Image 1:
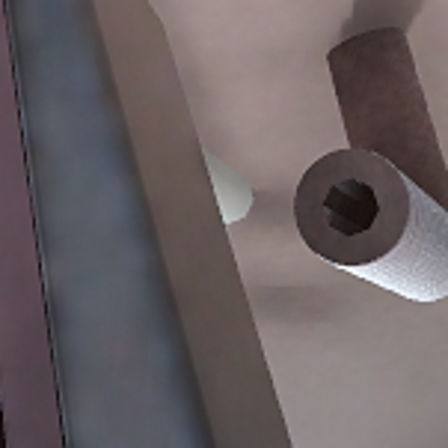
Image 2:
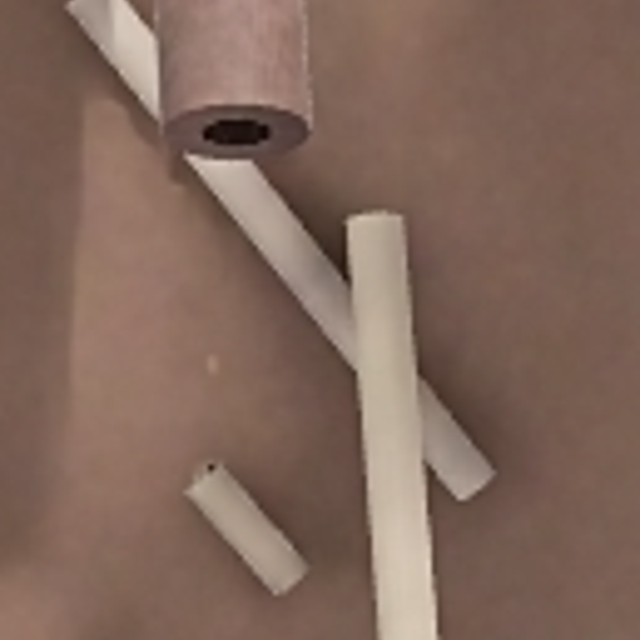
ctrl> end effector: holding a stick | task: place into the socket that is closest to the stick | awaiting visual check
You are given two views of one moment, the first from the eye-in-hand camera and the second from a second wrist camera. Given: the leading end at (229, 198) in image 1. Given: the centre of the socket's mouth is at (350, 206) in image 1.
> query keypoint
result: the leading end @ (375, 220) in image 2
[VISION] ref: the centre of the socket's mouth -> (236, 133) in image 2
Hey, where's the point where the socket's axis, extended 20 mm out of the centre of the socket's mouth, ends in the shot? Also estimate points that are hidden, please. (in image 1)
(311, 182)
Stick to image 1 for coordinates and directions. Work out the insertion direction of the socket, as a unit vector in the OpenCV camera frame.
[0.26, 0.27, 0.93]
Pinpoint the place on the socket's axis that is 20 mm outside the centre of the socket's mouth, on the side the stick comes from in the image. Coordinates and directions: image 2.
(252, 393)
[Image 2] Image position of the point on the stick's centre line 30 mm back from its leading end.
(406, 615)
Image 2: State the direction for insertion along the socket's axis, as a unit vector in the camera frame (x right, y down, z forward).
[-0.10, -0.98, 0.19]
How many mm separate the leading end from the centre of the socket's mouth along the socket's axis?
6.2 mm
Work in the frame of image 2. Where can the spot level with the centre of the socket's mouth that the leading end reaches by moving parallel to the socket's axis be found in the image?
(369, 143)
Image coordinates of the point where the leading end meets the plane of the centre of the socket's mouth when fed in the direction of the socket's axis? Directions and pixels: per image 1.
(244, 205)
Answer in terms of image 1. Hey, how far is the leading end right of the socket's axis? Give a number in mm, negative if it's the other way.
-10.2
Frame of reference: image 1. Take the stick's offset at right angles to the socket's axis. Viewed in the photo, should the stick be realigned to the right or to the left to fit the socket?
Right
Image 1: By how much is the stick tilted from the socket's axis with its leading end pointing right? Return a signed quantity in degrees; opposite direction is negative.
2
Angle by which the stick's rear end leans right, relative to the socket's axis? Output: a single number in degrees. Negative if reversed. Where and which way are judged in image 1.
-2
